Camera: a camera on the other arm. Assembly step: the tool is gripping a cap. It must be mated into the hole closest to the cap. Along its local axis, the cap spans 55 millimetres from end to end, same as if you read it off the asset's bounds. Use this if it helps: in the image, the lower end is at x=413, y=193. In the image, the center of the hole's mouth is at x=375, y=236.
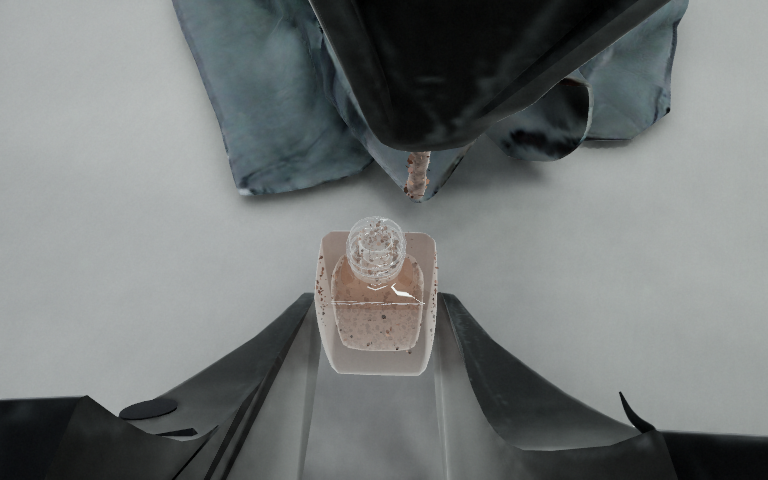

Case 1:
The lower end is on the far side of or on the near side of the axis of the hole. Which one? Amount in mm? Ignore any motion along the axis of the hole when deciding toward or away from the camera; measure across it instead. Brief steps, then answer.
Lower end at x=413, y=193, hole at x=375, y=236
Gap along the axis ≈ 7.2 mm
Pushed straight in, it lands at x=411, y=216
Its miss has a component of 21.0 px to the far side
Scale that way ≈ 4.04 px/mm
Offset = 21.0 / 4.04 = 5.2 mm
Final answer: Far side, 5.2 mm
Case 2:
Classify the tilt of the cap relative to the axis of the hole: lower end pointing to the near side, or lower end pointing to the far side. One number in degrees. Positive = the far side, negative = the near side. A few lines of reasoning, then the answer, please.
Lower end at x=413, y=193
10 mm back along its center line: x=417, y=162
If it were straight, that would be at x=416, y=155
The difference has a component of 6.1 px to the near side
At about 4.17 px/mm, that's 6.1 / 4.17 = 1.5 mm
Its top leans asin(1.5 / 10) = 9° that way, so its lower end points to the far side
Final answer: 9
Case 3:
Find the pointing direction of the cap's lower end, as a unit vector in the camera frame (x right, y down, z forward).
[-0.01, 0.46, 0.89]
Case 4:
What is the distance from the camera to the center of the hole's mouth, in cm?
10.8 cm
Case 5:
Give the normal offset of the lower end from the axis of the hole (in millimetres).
8.7 mm
